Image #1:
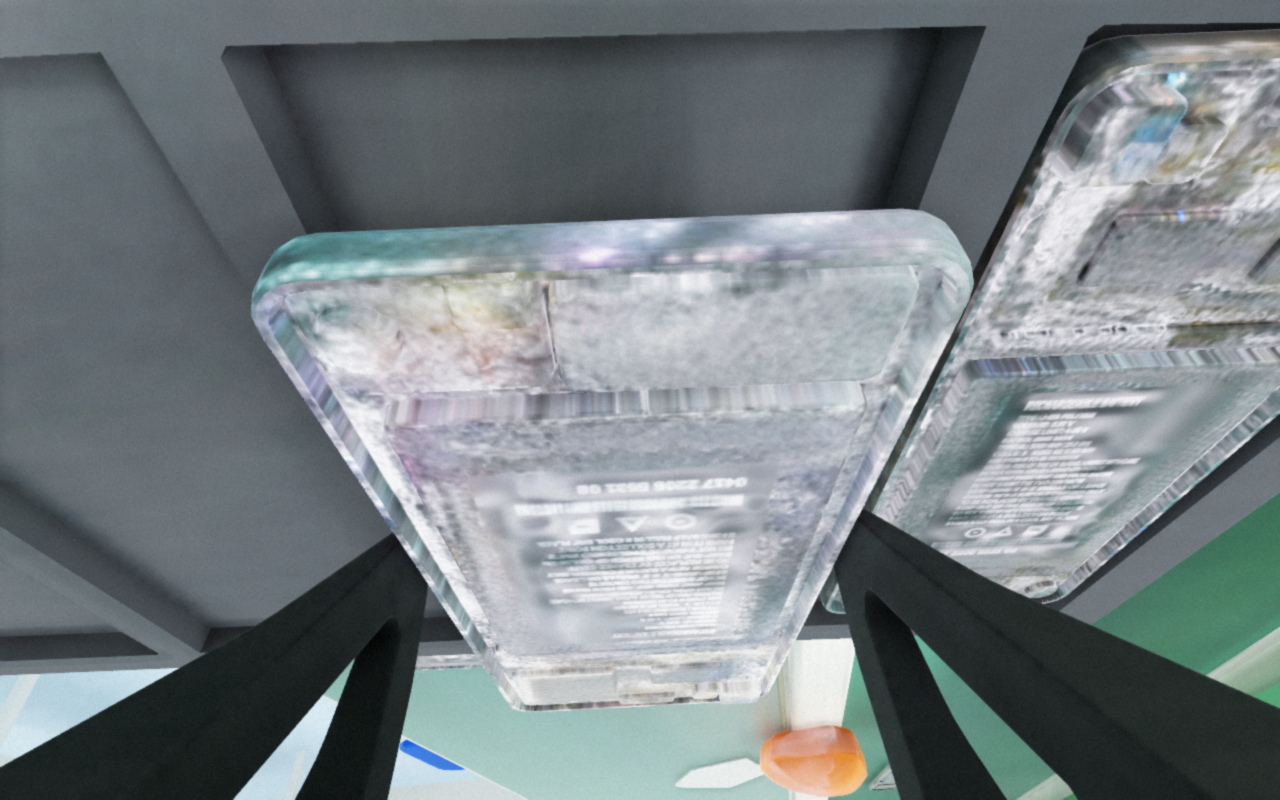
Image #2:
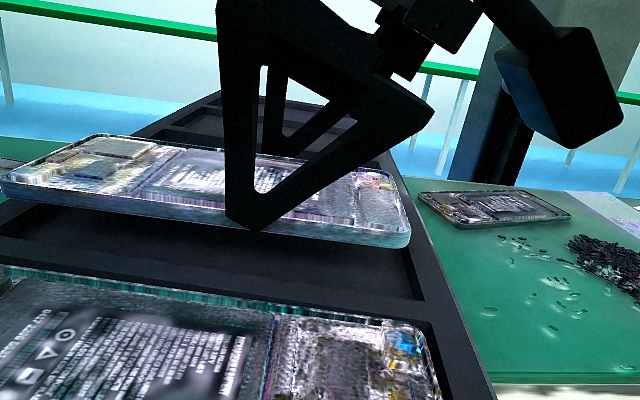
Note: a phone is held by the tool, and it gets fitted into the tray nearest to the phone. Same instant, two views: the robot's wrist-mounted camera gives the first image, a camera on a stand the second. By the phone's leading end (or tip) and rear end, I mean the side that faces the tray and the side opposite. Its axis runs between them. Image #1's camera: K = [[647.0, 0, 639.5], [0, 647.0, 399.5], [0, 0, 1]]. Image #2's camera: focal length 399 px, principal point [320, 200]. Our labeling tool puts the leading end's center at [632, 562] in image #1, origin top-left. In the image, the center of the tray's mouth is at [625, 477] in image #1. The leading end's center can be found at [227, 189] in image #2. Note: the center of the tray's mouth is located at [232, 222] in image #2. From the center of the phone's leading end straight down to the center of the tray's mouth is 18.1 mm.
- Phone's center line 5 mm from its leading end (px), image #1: [633, 586]
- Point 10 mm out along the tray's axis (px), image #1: [627, 518]
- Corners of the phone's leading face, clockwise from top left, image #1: [241, 230], [975, 199], [762, 674], [514, 687]
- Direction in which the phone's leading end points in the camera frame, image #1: [-0.05, -0.78, 0.63]
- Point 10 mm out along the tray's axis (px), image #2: [233, 204]
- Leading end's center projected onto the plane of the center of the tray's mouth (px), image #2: [225, 222]
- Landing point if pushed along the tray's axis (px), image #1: [629, 486]
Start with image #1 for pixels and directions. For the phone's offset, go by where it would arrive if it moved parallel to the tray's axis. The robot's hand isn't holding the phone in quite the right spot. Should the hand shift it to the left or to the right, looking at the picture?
It should shift it to the left.
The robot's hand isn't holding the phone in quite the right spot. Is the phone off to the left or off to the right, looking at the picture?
It's off to the right.
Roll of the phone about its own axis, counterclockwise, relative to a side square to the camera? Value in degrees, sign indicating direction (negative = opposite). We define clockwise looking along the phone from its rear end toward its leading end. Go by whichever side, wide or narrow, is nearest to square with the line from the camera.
0.4
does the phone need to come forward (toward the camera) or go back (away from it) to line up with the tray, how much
forward, 4 mm
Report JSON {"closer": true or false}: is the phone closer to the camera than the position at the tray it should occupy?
{"closer": false}
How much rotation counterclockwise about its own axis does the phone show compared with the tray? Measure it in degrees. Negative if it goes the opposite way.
0.4
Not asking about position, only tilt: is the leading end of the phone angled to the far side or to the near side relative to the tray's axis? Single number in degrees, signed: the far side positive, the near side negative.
-1.5
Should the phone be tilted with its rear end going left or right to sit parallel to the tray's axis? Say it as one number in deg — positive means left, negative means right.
-0.1
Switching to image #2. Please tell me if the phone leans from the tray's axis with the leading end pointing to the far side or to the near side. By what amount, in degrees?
0.4° to the near side
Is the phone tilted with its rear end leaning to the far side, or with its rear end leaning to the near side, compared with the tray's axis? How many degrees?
0.4° to the far side
